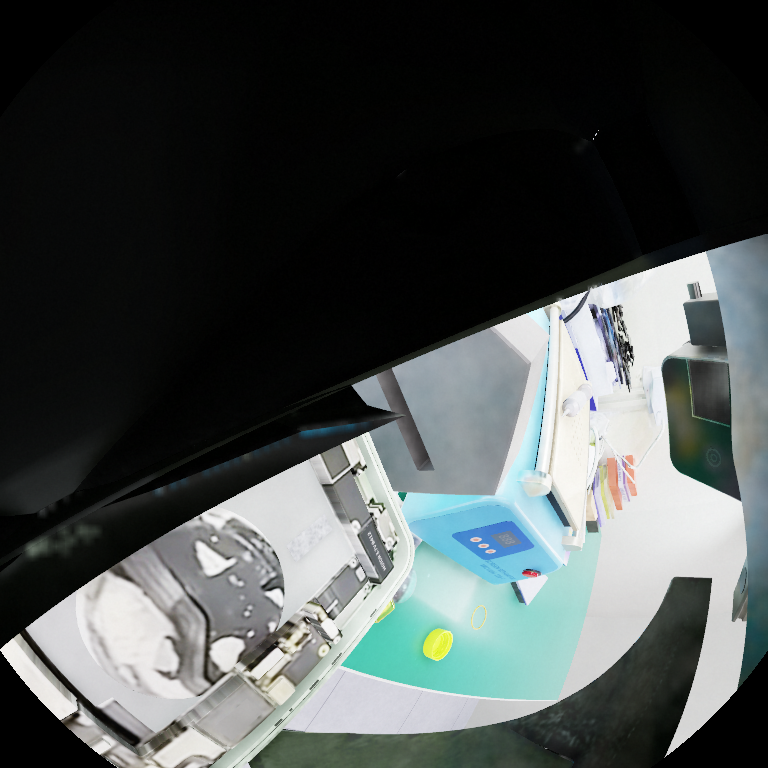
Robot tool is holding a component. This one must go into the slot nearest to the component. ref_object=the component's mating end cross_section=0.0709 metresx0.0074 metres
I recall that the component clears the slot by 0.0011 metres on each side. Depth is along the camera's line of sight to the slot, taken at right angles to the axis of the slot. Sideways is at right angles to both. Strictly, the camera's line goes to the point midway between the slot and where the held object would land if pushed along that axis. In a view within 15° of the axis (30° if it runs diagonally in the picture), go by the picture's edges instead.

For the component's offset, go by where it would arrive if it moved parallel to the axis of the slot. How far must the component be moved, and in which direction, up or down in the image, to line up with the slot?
21.5 mm up
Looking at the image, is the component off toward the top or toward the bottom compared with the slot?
It's off toward the bottom of the image.
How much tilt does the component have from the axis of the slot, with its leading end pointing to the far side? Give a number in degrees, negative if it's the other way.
+11
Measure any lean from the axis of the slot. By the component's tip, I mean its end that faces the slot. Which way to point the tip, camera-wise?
Toward the camera.
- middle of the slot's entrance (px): (393, 394)
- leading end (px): (380, 479)
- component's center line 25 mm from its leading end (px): (336, 521)
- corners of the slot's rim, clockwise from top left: (349, 314), (364, 306), (434, 470), (417, 470)
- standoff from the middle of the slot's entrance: 29.4 mm
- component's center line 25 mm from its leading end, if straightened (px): (329, 524)
